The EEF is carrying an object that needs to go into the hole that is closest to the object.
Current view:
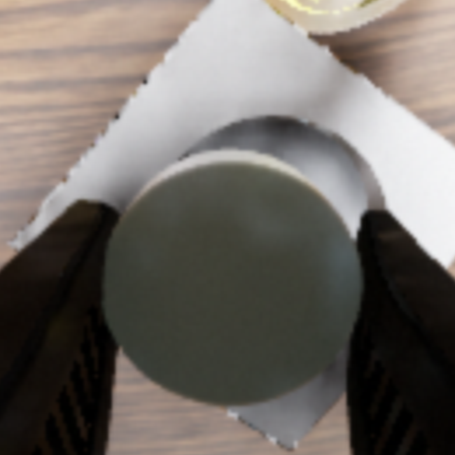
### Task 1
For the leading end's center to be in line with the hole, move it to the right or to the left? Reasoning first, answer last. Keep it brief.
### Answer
Leading end at (230, 257), hole at (272, 232)
Gap along the axis ≈ 1.5 mm
Pushed straight in, it lands at (230, 255)
Its miss has a component of 42.4 px to the left
Scale that way ≈ 6.47 px/mm
Offset = 42.4 / 6.47 = 6.6 mm
Final answer: right
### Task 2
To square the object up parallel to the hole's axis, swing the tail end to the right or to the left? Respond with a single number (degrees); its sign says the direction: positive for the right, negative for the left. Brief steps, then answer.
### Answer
Leading end at (230, 257)
20 mm back along its center line: (231, 289)
If it were straight, that would be at (234, 289)
The difference has a component of 2.6 px to the left
At about 8.04 px/mm, that's 2.6 / 8.04 = 0.3 mm
Its tail end leans asin(0.3 / 20) = 1° that way, so its leading end points to the right
Final answer: 1
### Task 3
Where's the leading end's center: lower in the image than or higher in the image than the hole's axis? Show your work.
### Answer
Leading end at (230, 257), hole at (272, 232)
Gap along the axis ≈ 1.5 mm
Pushed straight in, it lands at (230, 255)
Its miss has a component of 22.5 px toward the bottom of the picture
Scale that way ≈ 6.16 px/mm
Offset = 22.5 / 6.16 = 3.7 mm
Final answer: lower
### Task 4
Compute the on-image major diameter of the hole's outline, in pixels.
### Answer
237 px
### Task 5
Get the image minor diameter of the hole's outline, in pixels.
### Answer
225 px
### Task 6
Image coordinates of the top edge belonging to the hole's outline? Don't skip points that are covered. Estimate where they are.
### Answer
(272, 115)
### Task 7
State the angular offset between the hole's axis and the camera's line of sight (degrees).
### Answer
11 degrees
